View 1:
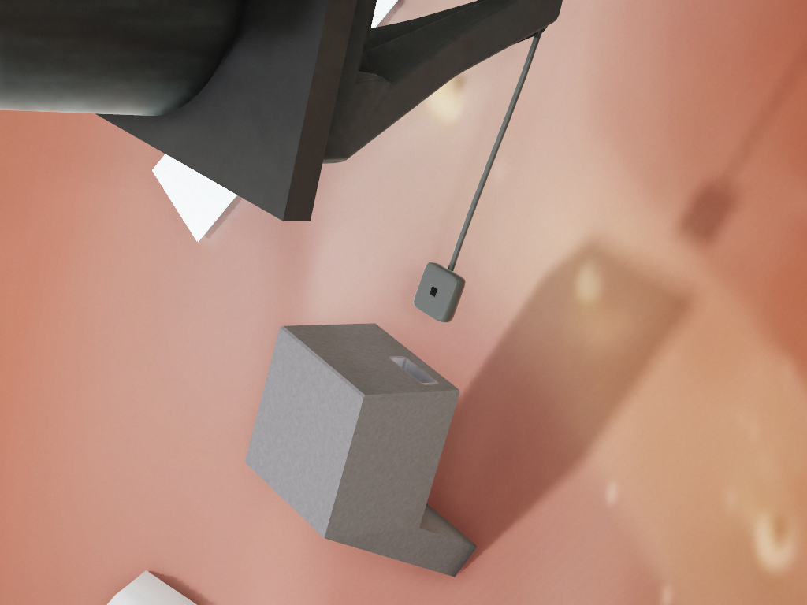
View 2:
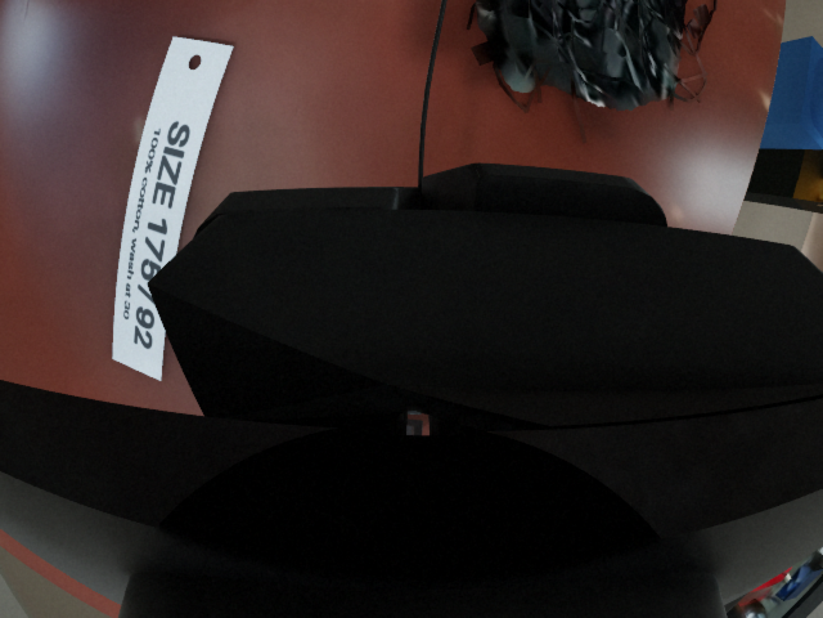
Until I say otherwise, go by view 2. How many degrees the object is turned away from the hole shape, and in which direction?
2.7° counterclockwise

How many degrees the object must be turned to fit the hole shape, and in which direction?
2.7° clockwise

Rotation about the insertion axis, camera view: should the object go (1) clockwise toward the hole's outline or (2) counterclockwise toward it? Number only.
1

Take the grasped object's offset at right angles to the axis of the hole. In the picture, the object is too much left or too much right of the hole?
Too much right

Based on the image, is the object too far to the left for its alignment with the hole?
No

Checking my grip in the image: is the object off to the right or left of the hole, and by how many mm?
Right, 3.3 mm

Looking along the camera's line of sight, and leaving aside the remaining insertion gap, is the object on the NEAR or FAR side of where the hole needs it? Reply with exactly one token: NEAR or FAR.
NEAR

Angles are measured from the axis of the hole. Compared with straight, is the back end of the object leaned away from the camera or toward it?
Away from the camera

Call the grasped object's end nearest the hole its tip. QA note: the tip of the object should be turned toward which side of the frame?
Left

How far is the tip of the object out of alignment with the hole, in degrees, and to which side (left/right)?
2.3 degrees, right
